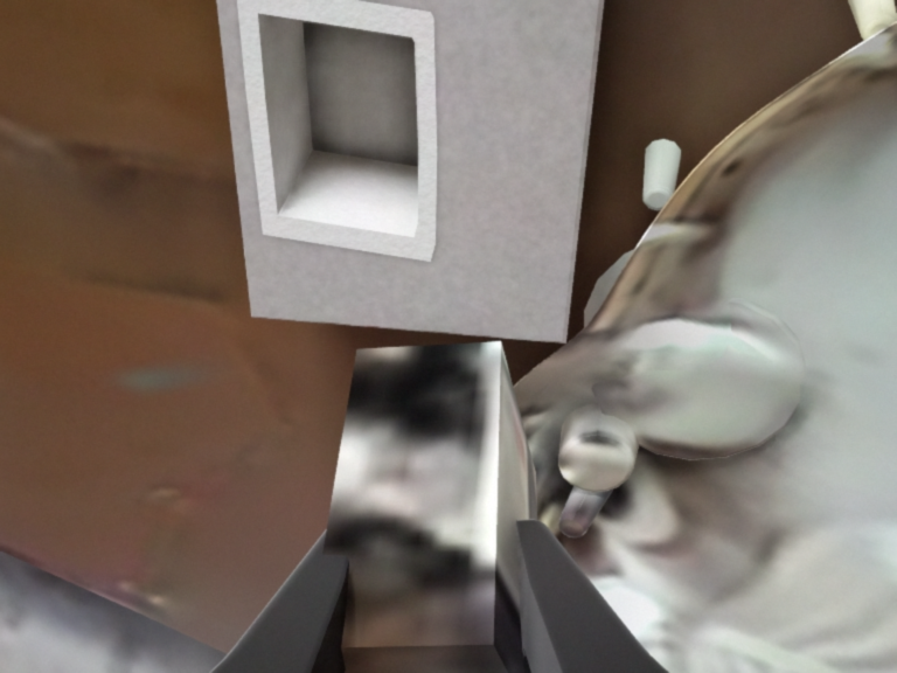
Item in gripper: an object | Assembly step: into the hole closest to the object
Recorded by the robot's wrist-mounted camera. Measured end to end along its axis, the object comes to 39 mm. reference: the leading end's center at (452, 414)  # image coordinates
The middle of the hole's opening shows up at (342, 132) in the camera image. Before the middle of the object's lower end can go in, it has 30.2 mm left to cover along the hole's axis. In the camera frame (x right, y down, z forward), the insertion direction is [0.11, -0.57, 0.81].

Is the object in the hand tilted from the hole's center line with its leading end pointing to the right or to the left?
Left
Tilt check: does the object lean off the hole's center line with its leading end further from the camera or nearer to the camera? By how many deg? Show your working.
Leading end at (452, 414)
30 mm back along its center line: (442, 627)
If it were straight, that would be at (420, 595)
The difference has a component of 30.2 px further from the camera
At about 6.21 px/mm, that's 30.2 / 6.21 = 4.9 mm
Its tail end leans asin(4.9 / 30) = 9° that way, so its leading end points nearer to the camera
Final answer: 9 degrees nearer
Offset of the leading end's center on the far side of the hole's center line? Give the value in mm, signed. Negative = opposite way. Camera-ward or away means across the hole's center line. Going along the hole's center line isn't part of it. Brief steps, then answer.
Leading end at (452, 414), hole at (342, 132)
Gap along the axis ≈ 30.2 mm
Pushed straight in, it lands at (473, 290)
Its miss has a component of 111.4 px further from the camera
Scale that way ≈ 5.92 px/mm
Offset = 111.4 / 5.92 = 18.8 mm
Final answer: 18.8
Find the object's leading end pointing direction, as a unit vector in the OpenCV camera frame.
[0.04, -0.72, 0.69]
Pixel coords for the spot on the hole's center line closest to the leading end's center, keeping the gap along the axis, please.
(291, 236)
